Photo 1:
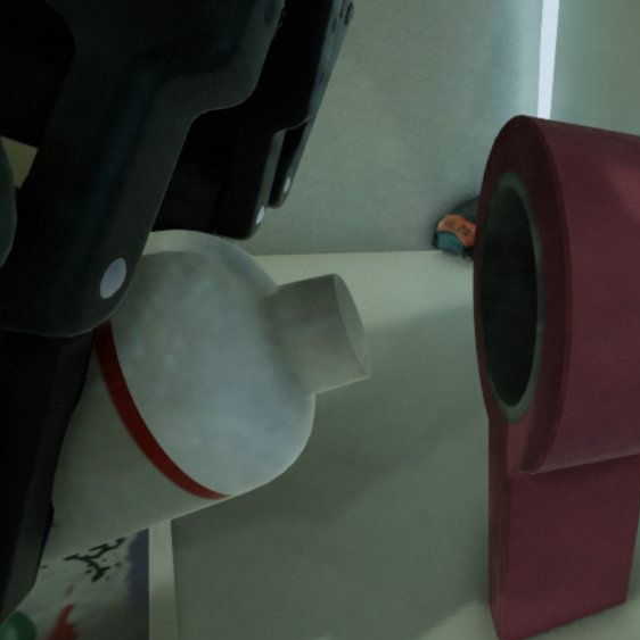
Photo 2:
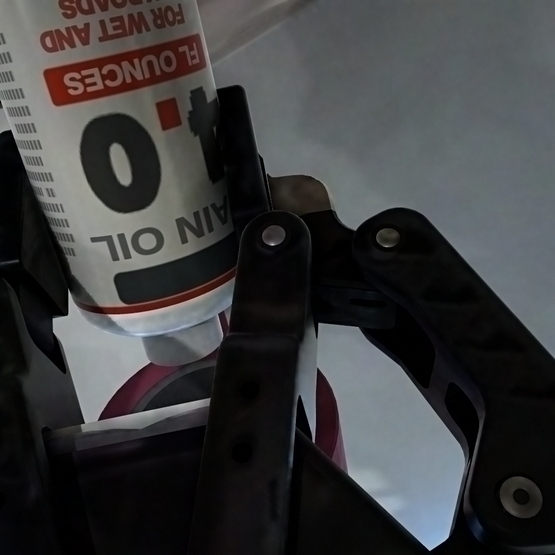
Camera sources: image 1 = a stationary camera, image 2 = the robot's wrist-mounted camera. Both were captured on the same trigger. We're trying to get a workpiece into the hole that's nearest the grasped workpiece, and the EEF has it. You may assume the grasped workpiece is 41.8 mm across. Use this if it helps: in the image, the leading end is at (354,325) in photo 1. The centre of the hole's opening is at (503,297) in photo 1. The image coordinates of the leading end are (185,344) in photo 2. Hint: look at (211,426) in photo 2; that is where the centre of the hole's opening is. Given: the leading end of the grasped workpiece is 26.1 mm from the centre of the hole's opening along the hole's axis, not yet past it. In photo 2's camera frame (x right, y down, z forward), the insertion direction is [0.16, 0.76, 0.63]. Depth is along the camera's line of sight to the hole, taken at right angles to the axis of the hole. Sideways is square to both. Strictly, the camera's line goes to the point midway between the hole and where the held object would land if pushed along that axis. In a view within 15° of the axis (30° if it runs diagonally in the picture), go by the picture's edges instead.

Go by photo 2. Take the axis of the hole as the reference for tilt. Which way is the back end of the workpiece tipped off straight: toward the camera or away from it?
The back end is tipped away from the camera.

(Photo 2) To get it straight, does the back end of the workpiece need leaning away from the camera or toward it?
Toward the camera

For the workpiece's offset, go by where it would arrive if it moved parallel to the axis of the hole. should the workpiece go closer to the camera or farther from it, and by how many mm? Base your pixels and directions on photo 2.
closer to the camera, 5 mm
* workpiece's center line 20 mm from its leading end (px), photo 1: (218,361)
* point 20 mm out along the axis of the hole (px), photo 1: (392,298)
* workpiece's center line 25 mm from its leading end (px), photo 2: (157,250)
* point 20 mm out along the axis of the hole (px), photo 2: (192,375)
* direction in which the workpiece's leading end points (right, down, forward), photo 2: [0.19, 0.89, 0.40]
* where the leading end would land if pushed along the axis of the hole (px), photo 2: (209,412)
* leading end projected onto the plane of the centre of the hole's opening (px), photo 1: (502,320)

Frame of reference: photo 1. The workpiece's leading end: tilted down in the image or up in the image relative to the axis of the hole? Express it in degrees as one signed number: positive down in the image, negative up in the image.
-14.7
